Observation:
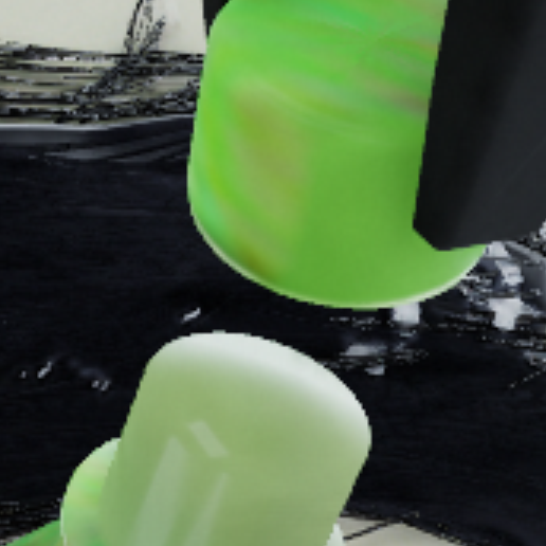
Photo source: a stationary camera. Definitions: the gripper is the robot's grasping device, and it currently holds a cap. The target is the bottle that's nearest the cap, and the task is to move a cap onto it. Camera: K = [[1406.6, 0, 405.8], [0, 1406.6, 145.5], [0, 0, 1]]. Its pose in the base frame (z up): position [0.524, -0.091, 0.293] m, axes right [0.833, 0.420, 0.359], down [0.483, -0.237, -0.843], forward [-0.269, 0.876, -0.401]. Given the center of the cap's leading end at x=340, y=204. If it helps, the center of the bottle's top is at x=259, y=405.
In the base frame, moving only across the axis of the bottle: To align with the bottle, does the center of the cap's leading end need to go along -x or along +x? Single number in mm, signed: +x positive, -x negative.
1
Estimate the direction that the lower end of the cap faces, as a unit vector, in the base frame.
[0.08, 0.25, -0.96]
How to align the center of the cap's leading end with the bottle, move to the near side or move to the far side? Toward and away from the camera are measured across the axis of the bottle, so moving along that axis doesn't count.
near side
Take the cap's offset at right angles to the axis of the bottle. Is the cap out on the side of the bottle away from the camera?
Yes
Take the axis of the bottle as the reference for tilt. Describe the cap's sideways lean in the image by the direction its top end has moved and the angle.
Left, 9°
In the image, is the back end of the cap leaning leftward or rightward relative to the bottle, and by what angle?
Leftward, 9°
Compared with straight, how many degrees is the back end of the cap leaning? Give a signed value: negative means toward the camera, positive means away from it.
-12°
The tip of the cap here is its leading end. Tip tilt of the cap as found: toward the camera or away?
As found, the tip is tilted 12° away from the camera.
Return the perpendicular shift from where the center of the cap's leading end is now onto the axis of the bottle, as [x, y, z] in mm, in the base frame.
[1.4, -3.5, 0.0]
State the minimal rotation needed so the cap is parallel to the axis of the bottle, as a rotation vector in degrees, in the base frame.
[-14, 5, 0]
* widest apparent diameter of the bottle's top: 238 px
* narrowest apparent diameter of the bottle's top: 141 px
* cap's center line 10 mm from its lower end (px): x=356, y=122
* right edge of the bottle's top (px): x=370, y=450
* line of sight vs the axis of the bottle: 55°
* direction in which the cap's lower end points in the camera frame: [-0.17, 0.79, 0.58]
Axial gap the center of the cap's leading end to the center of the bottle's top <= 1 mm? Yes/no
no
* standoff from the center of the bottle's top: 23 mm
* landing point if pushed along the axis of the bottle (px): x=266, y=384
